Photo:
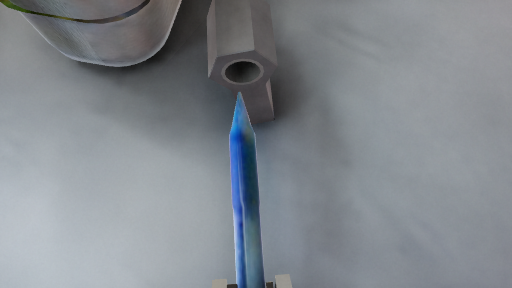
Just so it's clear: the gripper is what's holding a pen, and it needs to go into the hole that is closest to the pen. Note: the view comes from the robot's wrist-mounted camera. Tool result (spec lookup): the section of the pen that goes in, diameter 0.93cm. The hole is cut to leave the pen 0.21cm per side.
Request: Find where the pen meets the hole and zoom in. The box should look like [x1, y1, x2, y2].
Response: [160, 40, 310, 190]
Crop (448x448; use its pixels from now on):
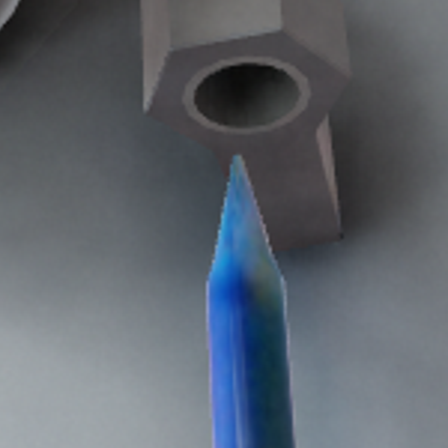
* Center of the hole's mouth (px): [246, 96]
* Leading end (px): [237, 156]
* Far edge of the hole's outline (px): [249, 127]
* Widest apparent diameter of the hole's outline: 107 px
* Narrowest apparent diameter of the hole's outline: 64 px
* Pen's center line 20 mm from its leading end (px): [246, 297]
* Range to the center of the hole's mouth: 14.2 cm
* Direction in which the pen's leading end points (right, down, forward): [-0.08, -0.91, 0.41]
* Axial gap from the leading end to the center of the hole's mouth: 7.5 mm
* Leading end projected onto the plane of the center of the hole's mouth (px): [234, 109]
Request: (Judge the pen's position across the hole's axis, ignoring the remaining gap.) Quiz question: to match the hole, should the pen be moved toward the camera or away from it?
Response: Toward it
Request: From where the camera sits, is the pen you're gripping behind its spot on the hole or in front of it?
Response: Behind
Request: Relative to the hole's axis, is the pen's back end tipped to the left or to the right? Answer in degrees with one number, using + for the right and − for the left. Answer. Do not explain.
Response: 0
